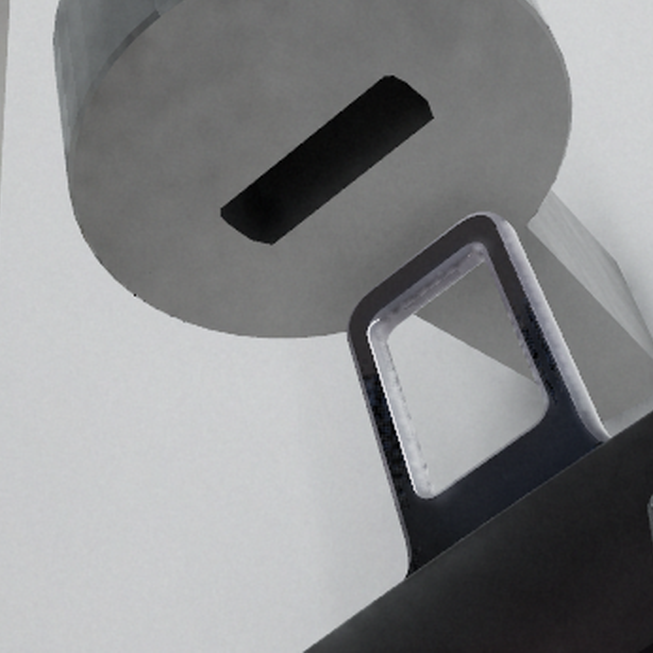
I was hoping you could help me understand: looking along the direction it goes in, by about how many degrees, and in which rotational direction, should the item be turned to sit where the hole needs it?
1.6° counterclockwise

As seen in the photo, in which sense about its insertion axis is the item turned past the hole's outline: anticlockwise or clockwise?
clockwise

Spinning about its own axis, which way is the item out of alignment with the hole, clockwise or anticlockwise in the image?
It's out clockwise.

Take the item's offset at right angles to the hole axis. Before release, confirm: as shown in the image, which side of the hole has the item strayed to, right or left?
Right

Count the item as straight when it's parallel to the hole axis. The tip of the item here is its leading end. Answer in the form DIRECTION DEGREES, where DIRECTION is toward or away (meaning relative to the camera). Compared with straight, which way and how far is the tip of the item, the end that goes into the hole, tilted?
away 5.5

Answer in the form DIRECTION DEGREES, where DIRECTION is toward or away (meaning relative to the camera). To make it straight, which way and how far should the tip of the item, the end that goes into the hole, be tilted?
toward 5.5

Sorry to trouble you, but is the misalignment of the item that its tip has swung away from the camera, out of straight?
Yes
